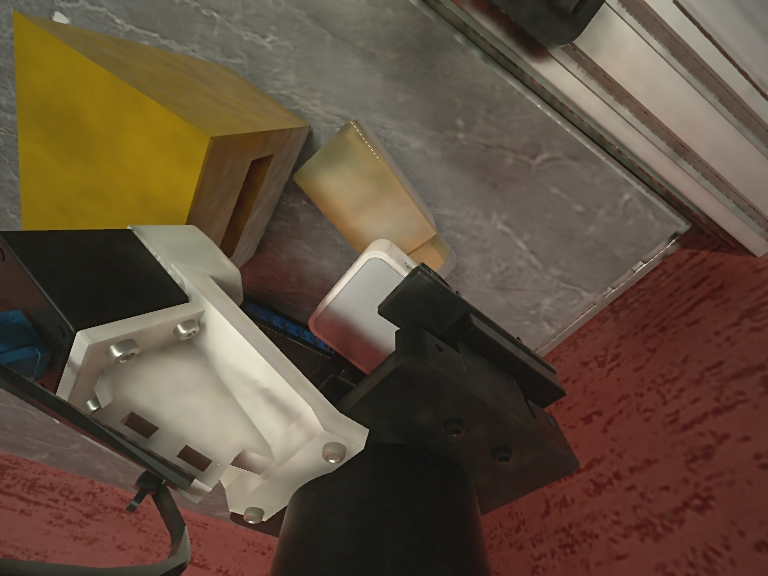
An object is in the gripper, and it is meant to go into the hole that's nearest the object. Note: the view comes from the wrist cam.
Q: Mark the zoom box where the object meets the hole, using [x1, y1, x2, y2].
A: [110, 120, 390, 400]
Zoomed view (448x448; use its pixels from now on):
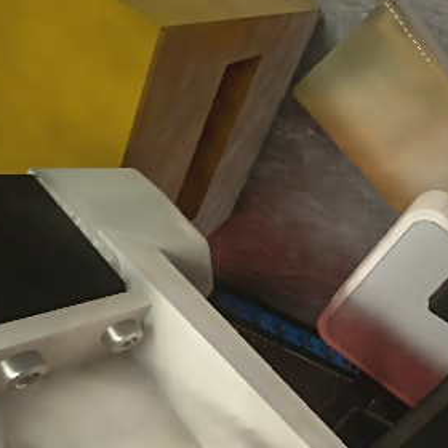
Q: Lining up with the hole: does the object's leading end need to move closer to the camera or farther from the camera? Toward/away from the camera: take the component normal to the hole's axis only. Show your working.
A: Leading end at (368, 256), hole at (209, 154)
Gap along the axis ≈ 63.9 mm
Pushed straight in, it lands at (201, 158)
Its miss has a component of 4.0 px closer to the camera
Scale that way ≈ 0.93 px/mm
Offset = 4.0 / 0.93 = 4.3 mm
Final answer: Farther
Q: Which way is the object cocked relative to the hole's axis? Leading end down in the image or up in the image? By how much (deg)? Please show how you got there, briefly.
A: Leading end at (368, 256)
20 mm back along its center line: (410, 290)
If it were straight, that would be at (415, 284)
The difference has a component of 7.6 px down in the image
At about 2.7 px/mm, that's 7.6 / 2.7 = 2.8 mm
Its tail end leans asin(2.8 / 20) = 8° that way, so its leading end points up in the image
Final answer: Up, 8 degrees
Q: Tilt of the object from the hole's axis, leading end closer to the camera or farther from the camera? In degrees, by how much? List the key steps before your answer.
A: If it were straight, the object would be seen about 95° from end-on
It's seen about 93° from end-on
Its tail end leans 95 - 93 = 2° closer to the camera, so its leading end points farther from the camera
Final answer: Farther, 2 degrees
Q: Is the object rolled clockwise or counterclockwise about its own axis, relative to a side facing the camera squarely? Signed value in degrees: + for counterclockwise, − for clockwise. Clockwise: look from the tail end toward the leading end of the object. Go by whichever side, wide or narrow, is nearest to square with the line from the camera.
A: 30
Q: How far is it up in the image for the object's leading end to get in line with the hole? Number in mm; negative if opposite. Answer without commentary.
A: 2.6
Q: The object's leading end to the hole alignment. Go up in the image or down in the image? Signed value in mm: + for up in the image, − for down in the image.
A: 2.6
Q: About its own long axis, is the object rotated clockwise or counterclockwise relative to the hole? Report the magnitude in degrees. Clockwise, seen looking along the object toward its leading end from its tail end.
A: Clockwise, 2 degrees
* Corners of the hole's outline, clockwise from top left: (226, 64), (263, 53), (196, 217), (158, 247)
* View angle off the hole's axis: 74 degrees
